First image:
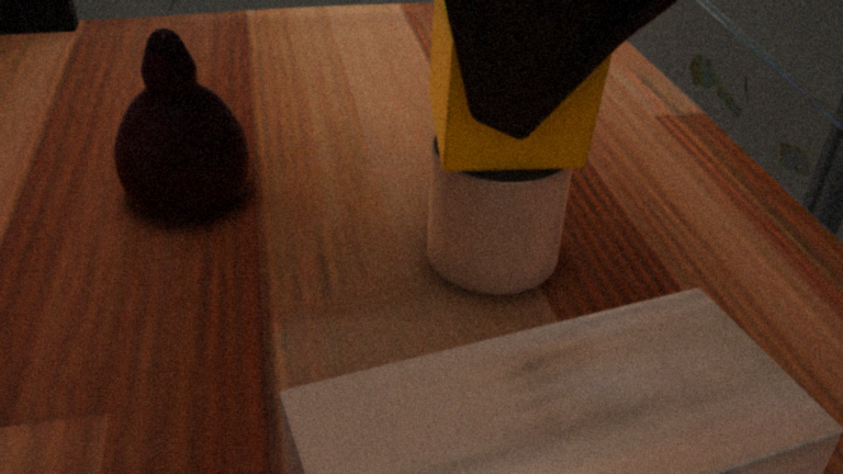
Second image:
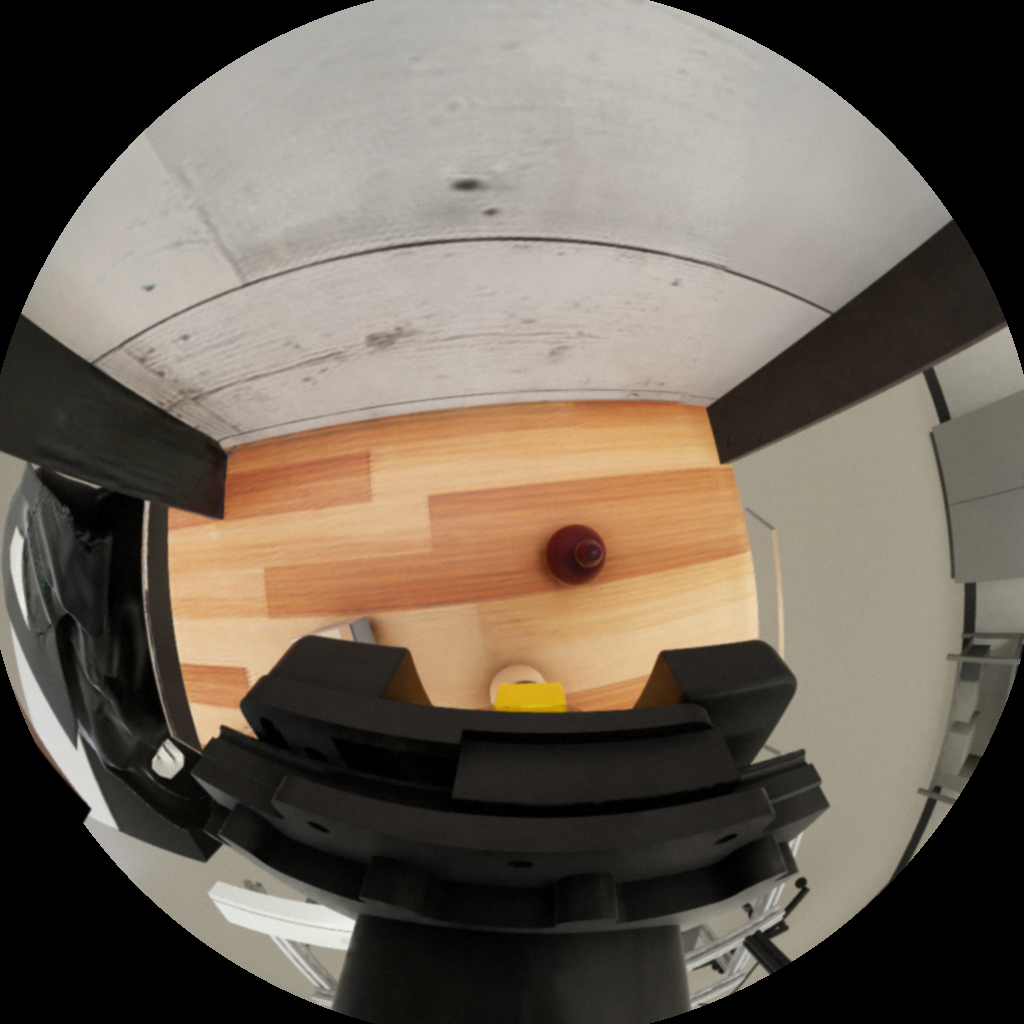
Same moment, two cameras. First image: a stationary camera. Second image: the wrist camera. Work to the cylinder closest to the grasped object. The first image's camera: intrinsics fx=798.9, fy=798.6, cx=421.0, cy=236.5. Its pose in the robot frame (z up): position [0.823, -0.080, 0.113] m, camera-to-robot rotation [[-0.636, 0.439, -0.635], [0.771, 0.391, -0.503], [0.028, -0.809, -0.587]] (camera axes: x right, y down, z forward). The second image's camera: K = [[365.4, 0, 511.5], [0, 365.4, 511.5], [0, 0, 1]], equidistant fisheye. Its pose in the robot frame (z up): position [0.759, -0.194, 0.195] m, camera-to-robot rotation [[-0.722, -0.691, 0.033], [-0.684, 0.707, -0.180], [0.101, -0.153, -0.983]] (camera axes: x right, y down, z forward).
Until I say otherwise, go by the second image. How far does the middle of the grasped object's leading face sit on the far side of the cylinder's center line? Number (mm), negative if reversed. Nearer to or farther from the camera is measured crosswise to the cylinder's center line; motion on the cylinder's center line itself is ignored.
1

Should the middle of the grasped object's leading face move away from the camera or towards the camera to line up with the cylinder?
Towards
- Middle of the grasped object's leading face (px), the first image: (502, 129)
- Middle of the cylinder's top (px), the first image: (502, 145)
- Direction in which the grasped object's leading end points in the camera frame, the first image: [-0.04, 0.71, 0.70]
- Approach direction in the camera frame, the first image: [-0.03, 0.81, 0.59]
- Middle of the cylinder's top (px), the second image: (525, 709)
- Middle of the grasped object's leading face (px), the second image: (530, 711)
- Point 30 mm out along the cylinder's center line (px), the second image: (535, 736)
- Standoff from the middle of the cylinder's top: 3 mm
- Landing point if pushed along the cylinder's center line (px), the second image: (530, 709)
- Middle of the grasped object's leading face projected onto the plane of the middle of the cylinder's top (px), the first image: (501, 139)
